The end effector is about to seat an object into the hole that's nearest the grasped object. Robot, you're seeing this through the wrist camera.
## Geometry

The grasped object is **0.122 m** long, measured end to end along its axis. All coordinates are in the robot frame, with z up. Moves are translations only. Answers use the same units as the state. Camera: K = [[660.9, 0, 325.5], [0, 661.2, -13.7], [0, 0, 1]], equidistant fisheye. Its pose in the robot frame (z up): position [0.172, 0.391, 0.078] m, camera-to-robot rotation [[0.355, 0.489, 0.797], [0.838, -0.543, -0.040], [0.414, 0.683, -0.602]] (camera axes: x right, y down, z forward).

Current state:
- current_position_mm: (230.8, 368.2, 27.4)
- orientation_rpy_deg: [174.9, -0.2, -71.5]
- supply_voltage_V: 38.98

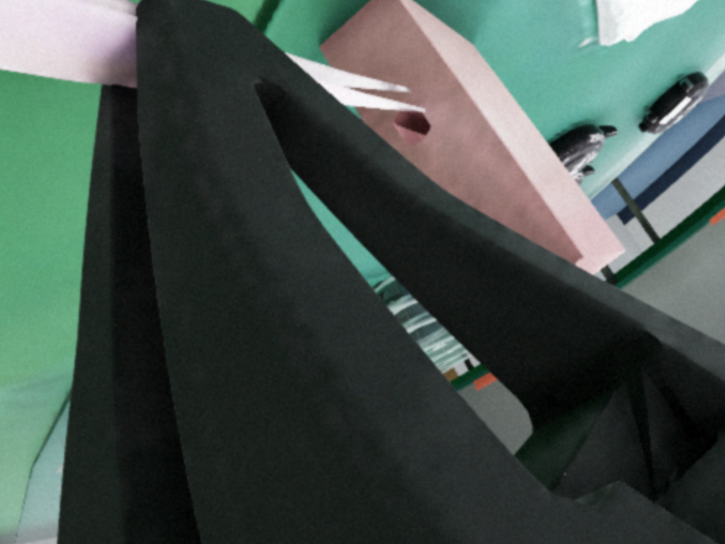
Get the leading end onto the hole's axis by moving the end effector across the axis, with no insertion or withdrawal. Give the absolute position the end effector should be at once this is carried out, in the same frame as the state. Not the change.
(231.7, 364.7, 30.4)
